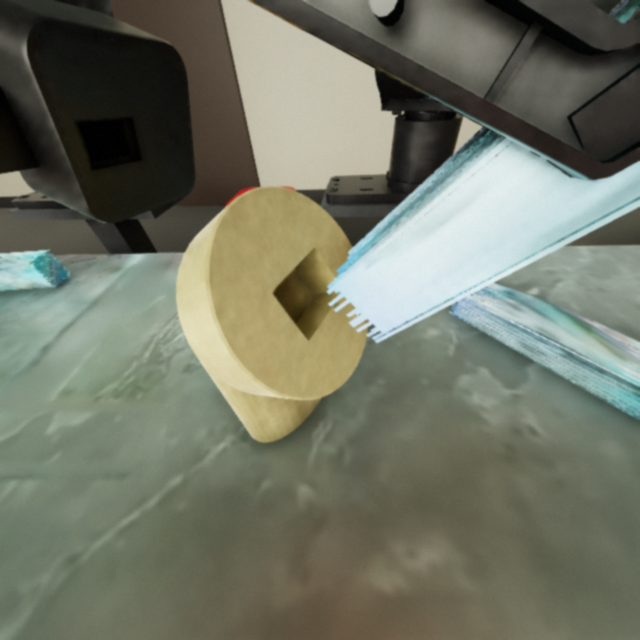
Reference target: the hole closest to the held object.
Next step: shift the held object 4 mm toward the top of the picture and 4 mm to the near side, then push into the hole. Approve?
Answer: Not yet. That move goes the wrong way. Swing the held object's tail end 19° toward the bottom of the picture, pivoting on its leading end. Move the held object 4 mm toward the top of the picture and 4 mm to the far side. Then push it straight in.

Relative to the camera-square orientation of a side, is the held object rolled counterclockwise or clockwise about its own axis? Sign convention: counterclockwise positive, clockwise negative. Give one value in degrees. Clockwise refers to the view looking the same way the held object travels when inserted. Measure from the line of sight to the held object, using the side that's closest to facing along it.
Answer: 17
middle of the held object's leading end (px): (359, 293)
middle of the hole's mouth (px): (312, 291)
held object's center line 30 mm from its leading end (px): (473, 207)
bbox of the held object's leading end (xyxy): [328, 251, 385, 340]
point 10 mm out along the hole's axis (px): (335, 284)
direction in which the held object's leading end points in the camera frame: [-0.59, 0.45, 0.67]
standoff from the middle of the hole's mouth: 20 mm
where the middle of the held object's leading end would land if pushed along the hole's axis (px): (307, 305)
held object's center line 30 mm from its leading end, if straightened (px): (495, 258)
